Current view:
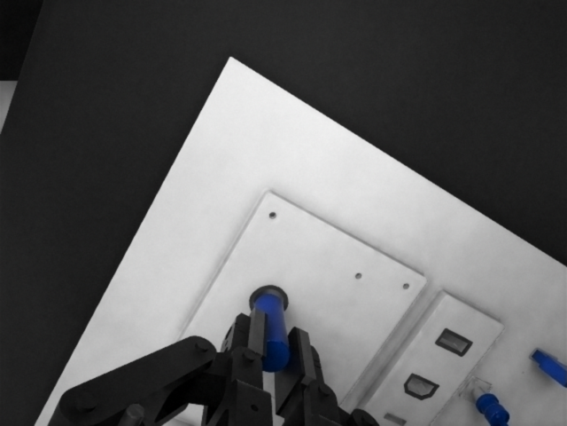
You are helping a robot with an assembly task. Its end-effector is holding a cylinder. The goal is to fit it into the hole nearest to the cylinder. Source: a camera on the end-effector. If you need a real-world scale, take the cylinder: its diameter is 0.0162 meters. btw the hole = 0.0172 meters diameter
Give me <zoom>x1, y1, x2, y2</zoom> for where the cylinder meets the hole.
<zoom>210, 270, 320, 380</zoom>
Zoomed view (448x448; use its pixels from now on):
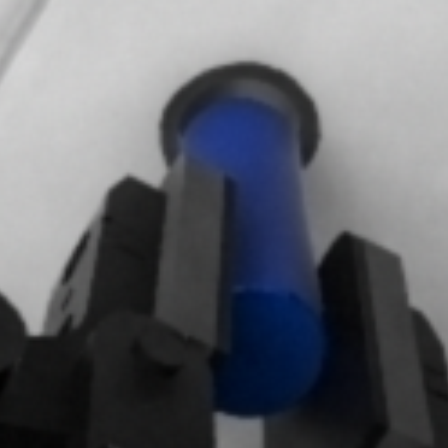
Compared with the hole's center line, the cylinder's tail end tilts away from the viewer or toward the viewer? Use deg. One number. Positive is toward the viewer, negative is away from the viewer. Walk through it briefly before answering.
If it were straight, the cylinder would be seen about 30° from end-on
It's seen about 26° from end-on
Its tail end leans 30 - 26 = 4° toward the viewer, so its leading end points away from the viewer
Answer: 4
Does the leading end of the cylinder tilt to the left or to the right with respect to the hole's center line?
right
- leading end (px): [239, 152]
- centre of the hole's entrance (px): [238, 134]
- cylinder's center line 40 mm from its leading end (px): [250, 309]
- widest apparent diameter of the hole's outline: 125 px
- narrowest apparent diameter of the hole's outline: 110 px
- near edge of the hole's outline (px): [228, 79]
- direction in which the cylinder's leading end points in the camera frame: [-0.07, -0.23, 0.97]
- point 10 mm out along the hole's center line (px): [245, 172]
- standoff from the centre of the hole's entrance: 4.0 mm
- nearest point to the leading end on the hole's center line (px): [241, 149]
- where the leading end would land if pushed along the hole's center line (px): [236, 137]
